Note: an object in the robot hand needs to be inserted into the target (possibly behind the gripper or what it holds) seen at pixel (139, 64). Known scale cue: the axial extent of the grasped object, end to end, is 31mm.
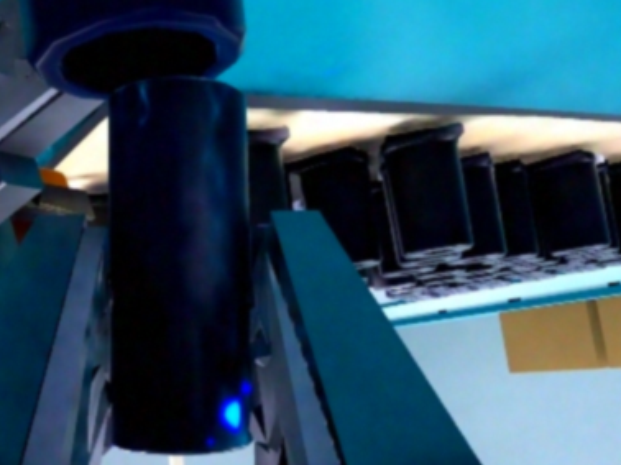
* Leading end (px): (177, 97)
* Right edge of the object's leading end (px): (246, 96)
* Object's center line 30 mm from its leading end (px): (182, 433)
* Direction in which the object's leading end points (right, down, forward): [-0.02, -0.99, 0.11]
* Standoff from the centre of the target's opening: 2 mm
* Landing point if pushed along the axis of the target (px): (174, 74)
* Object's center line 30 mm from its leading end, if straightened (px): (219, 432)

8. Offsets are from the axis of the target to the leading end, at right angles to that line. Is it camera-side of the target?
No.

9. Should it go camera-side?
Yes.

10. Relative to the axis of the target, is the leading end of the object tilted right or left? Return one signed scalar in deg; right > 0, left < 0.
+6

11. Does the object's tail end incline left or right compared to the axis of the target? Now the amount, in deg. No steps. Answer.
Left, 6°

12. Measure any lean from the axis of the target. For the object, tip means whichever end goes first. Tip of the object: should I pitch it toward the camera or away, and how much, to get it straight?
Away, 2°

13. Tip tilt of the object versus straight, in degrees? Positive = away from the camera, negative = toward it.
-2°
